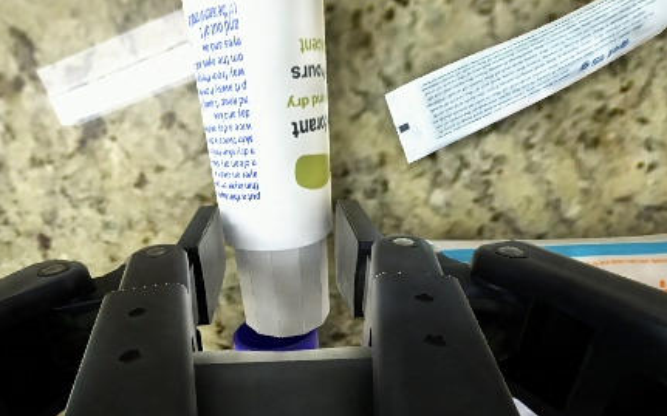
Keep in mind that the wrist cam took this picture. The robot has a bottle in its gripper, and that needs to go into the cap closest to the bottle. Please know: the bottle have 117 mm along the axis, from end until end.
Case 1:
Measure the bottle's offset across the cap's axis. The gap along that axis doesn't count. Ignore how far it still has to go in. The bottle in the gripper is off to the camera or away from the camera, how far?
To the camera, 14.5 mm.
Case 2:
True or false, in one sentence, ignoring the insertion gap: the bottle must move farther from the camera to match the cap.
True, it must move farther from the camera.
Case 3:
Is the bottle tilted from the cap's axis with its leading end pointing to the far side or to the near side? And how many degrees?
far side, 8.9°
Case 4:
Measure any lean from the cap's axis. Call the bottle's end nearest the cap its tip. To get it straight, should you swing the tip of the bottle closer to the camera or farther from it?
closer
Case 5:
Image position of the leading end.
(286, 311)
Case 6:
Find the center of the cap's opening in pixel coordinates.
(274, 329)
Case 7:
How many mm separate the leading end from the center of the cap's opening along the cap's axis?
14.1 mm
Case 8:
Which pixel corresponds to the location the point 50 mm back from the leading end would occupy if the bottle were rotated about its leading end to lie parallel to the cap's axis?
(271, 178)
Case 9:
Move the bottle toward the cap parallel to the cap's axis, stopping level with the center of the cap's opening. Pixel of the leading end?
(290, 344)
